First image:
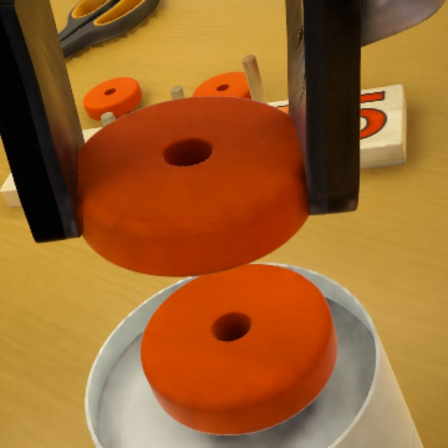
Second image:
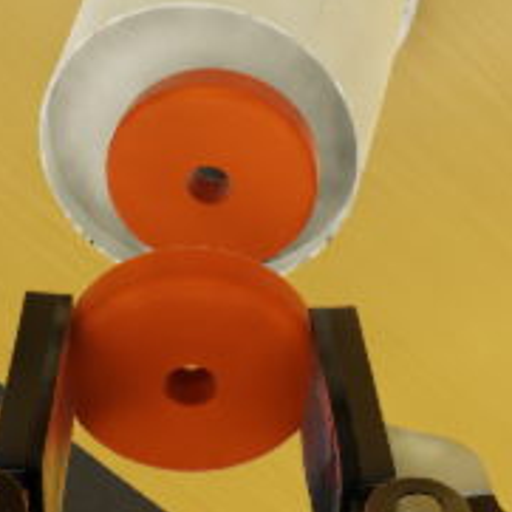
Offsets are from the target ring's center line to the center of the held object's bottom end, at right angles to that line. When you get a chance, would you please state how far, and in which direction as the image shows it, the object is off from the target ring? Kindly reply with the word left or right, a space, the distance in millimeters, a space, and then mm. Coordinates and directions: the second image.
right 4.0 mm

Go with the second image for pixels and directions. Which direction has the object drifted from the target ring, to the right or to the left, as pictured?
It has drifted to the right.

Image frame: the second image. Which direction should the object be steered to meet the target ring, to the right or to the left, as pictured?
It should be steered to the left.

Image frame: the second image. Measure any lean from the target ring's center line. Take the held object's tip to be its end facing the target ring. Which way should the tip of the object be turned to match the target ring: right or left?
Right

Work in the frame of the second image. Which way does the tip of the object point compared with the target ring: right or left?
Left

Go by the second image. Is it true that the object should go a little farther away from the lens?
No

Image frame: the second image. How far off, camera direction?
7.1 mm too far from the camera.

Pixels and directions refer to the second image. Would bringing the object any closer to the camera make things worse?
No
